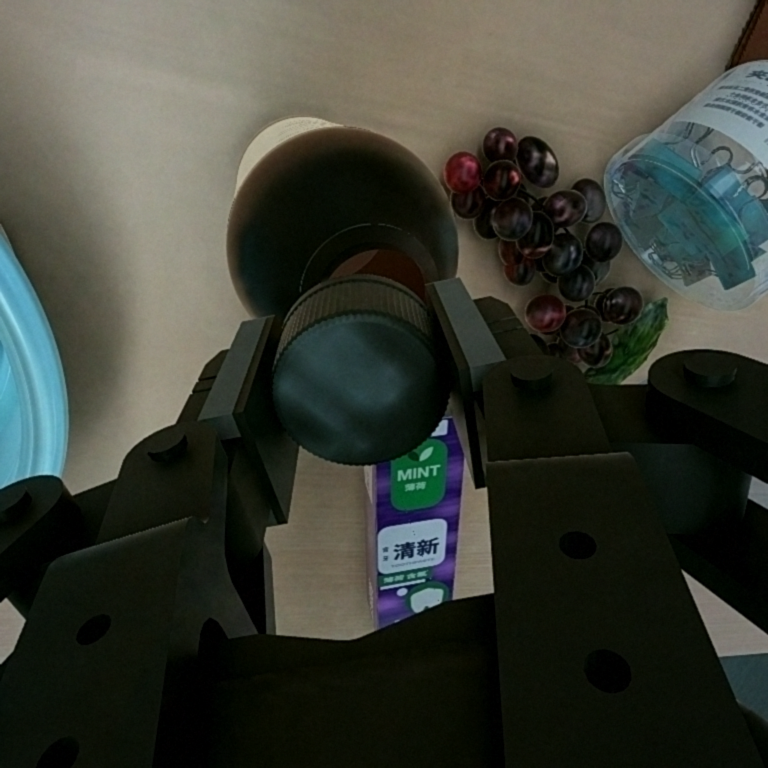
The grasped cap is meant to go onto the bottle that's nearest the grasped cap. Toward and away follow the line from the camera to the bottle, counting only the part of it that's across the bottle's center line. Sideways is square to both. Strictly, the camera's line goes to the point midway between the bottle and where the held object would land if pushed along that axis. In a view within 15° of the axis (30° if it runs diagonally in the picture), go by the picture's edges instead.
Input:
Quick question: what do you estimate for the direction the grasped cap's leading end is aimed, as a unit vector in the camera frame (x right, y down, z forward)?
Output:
[-0.05, -0.49, 0.87]

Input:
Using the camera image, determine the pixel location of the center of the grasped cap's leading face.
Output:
[360, 351]

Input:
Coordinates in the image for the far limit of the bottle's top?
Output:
[400, 353]

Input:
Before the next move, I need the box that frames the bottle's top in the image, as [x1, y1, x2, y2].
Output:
[300, 225, 439, 360]

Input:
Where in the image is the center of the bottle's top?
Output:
[371, 297]

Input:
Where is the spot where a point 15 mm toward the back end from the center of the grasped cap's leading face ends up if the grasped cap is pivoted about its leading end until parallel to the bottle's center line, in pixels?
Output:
[376, 387]

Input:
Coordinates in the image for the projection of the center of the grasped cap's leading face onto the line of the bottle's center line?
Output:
[393, 332]

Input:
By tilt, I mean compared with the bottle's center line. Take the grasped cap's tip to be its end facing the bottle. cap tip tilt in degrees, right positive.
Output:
10

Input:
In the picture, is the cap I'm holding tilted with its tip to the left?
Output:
No

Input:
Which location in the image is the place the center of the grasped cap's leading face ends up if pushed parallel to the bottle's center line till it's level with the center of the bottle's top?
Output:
[343, 313]

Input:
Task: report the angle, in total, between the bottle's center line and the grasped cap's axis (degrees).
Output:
10 degrees
